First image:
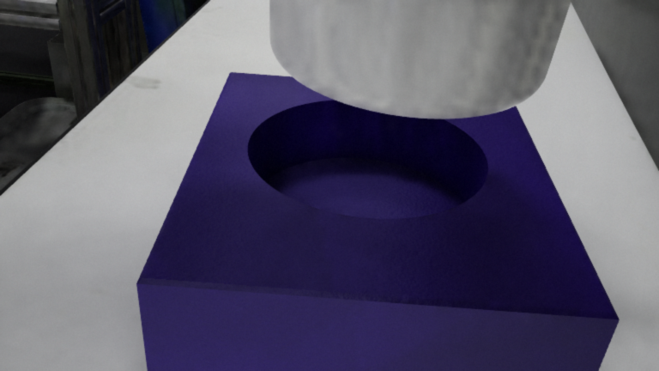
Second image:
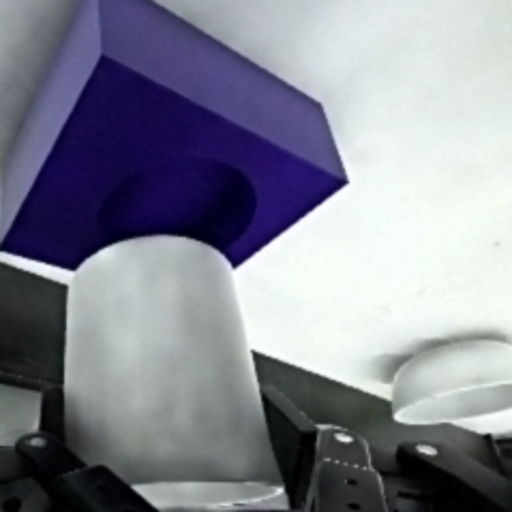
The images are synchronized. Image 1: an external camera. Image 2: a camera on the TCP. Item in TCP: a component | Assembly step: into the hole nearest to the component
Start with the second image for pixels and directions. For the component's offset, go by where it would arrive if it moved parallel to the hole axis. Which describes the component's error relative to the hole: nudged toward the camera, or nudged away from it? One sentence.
It's nudged toward the camera.
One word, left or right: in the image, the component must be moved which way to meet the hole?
right
